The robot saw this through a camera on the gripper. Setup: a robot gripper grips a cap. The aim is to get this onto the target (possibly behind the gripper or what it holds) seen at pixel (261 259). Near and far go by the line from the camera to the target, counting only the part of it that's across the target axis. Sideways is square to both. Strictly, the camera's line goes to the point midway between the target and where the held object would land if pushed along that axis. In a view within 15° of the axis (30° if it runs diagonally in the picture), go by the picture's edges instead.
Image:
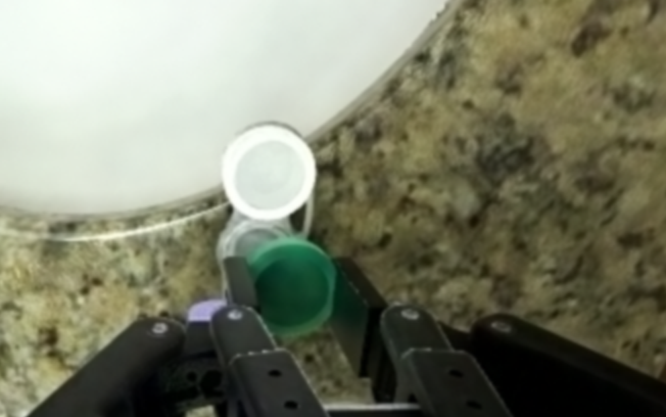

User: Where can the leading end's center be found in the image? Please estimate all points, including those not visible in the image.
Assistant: [285, 282]
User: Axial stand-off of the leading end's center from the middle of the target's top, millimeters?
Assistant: 19 mm
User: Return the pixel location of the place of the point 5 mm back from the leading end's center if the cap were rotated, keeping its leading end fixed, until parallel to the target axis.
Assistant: [288, 288]
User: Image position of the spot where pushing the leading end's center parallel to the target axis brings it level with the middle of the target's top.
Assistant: [276, 260]
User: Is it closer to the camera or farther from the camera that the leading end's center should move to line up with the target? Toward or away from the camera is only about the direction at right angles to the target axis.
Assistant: Closer
